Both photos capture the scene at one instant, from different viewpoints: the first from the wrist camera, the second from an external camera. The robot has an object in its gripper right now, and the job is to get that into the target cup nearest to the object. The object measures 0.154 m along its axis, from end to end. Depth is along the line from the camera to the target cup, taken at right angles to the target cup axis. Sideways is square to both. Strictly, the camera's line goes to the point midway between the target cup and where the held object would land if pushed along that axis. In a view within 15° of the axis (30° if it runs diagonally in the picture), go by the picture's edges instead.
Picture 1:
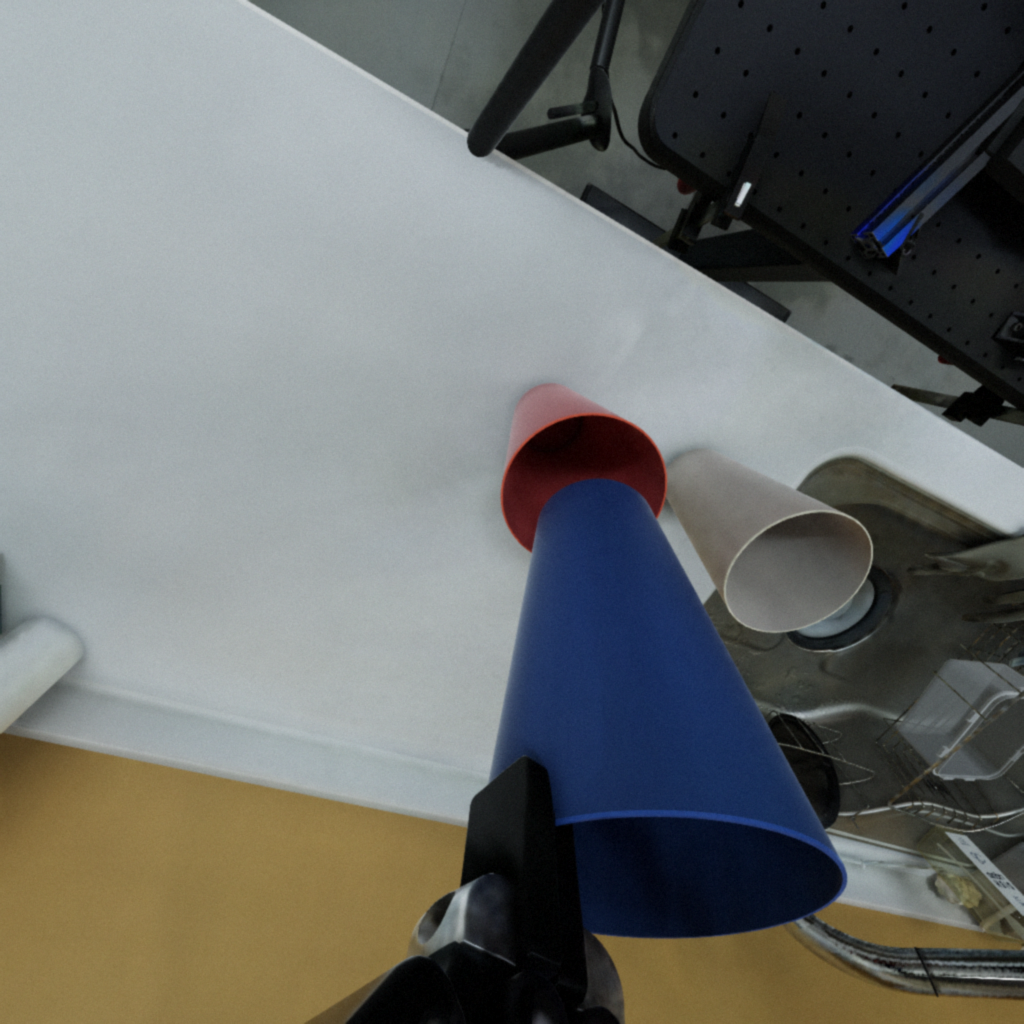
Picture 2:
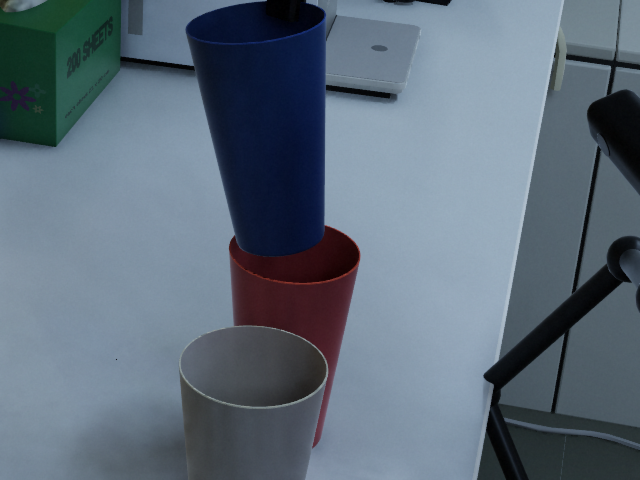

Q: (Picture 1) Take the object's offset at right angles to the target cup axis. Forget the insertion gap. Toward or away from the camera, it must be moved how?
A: Toward the camera
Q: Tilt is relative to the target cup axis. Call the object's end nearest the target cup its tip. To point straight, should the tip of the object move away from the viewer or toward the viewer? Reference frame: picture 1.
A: away
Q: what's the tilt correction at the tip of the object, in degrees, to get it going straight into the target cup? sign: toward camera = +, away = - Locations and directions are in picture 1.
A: -4.9°
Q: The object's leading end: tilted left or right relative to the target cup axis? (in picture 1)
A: Right
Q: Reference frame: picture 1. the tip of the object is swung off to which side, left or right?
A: right
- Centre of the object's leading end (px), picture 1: (593, 524)
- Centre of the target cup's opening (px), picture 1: (584, 495)
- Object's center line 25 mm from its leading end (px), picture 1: (598, 555)
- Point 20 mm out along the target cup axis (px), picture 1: (591, 512)
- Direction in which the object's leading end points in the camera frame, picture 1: [0.06, -0.58, 0.81]
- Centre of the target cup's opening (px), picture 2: (294, 250)
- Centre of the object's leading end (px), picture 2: (280, 239)
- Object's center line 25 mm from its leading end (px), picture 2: (276, 205)
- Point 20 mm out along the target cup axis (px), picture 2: (296, 225)
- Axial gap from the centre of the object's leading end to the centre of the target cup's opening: 12 mm
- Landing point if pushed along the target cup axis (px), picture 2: (279, 254)
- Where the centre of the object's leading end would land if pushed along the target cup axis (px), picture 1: (589, 514)
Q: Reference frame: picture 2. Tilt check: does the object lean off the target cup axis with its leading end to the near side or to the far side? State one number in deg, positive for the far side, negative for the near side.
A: -4.0
